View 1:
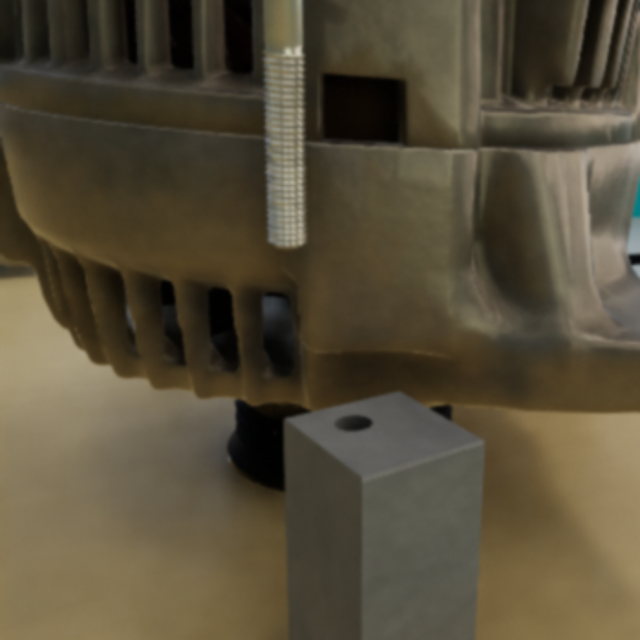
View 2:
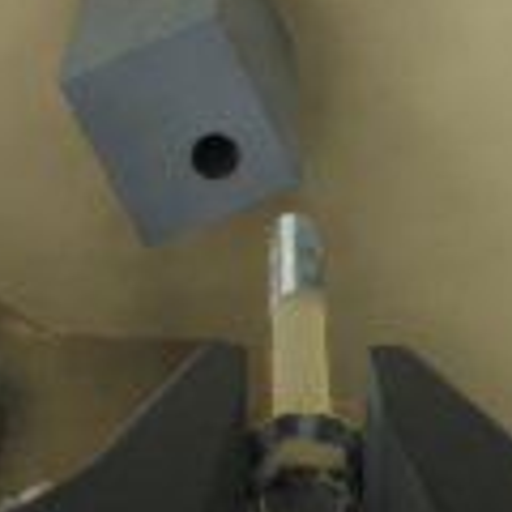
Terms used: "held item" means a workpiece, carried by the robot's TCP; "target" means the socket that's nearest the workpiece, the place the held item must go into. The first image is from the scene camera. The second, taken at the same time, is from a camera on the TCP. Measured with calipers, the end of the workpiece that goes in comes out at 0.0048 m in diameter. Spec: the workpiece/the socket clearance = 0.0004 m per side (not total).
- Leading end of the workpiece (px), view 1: [287, 245]
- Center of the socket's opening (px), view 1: [353, 423]
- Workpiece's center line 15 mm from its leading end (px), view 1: [285, 130]
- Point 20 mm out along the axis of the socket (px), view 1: [353, 291]
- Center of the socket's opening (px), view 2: [215, 156]
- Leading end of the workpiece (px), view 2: [295, 233]
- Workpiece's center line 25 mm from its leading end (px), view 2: [298, 319]
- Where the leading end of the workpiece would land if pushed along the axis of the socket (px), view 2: [291, 135]
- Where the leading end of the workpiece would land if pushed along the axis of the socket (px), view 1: [291, 434]
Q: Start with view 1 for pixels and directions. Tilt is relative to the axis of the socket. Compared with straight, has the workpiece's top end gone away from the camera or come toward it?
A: Toward
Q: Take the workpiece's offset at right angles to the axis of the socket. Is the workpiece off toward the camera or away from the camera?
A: toward the camera
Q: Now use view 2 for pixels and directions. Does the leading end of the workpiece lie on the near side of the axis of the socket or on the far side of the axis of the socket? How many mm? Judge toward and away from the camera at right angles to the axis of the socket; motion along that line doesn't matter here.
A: 2.7 mm to the near side
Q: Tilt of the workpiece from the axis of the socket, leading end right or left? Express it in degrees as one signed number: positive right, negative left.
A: 0
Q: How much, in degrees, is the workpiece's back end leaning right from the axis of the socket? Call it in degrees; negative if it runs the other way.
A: 0
